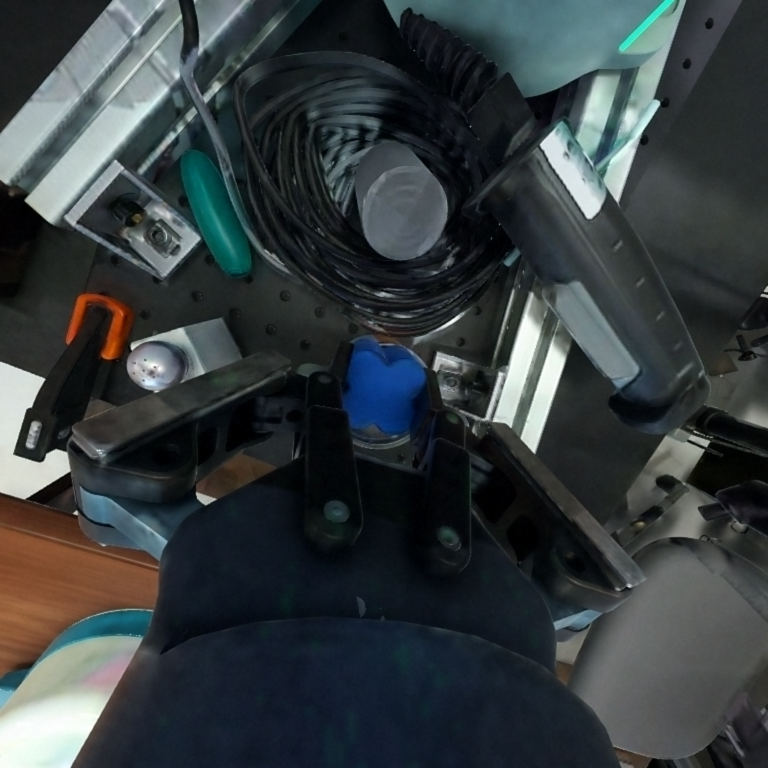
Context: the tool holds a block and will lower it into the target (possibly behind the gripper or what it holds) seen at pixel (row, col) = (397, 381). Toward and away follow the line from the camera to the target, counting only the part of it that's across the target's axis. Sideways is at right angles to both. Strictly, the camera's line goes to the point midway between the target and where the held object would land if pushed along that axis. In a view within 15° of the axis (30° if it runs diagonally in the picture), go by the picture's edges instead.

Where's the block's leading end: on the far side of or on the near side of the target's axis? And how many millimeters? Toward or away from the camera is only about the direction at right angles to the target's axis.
Near side, 14.6 mm
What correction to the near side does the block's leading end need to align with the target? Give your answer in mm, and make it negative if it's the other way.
-14.6
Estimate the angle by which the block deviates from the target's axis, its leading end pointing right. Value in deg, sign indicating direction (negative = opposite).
3
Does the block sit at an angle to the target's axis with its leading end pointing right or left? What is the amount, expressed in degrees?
Right, 3°
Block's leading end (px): (377, 373)
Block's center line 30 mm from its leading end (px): (379, 388)
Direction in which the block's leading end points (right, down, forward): [-0.06, -0.26, 0.96]
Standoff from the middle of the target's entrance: 2.1 mm
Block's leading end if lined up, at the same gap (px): (381, 398)
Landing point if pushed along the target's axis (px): (376, 373)
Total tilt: 3°
